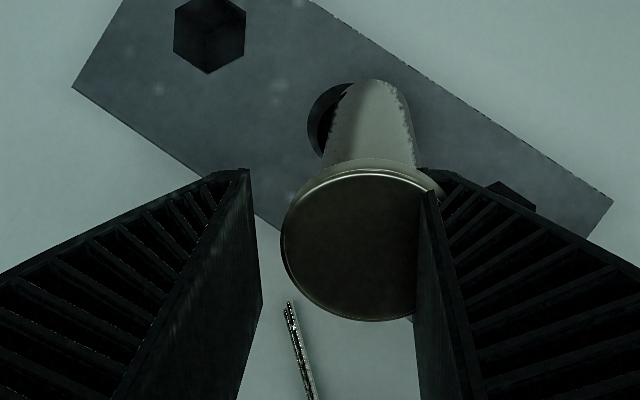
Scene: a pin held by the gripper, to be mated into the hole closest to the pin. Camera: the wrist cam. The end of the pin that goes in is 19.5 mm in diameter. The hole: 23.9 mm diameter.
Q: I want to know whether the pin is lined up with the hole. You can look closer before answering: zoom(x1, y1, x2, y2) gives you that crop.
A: zoom(170, 0, 540, 370)
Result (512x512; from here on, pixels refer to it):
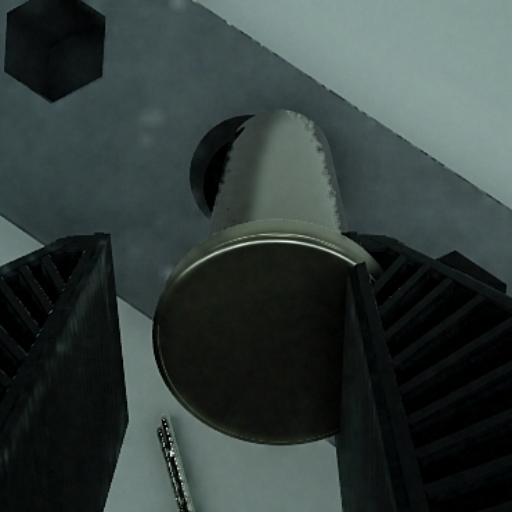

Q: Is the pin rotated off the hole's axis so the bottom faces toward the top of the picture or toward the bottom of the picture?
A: up

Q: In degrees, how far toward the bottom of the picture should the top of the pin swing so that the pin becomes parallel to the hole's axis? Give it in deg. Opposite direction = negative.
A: -23.7

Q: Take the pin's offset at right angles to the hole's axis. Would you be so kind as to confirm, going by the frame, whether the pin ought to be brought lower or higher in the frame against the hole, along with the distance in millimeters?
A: Lower, 1.7 mm

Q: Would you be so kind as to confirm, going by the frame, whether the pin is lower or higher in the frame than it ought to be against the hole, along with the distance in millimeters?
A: Higher, 1.7 mm

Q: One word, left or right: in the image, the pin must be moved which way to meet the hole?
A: left

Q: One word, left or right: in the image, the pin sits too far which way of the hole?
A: right

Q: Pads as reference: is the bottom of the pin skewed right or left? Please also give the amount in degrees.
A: 0.3 degrees right

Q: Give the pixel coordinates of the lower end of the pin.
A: (278, 161)

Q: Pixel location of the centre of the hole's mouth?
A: (248, 175)

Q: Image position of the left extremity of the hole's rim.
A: (189, 175)

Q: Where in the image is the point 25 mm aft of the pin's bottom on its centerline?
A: (277, 210)

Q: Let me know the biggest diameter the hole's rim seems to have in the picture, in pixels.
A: 120

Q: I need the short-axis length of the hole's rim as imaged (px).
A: 118

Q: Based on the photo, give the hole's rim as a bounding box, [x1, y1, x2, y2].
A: [189, 115, 308, 234]

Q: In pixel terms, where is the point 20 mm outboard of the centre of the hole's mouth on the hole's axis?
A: (244, 164)

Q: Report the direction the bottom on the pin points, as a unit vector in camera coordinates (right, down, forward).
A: [0.09, -0.45, 0.89]

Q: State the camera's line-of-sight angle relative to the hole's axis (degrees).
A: 5.6

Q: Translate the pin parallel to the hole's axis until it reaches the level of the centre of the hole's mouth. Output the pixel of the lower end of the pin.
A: (277, 166)
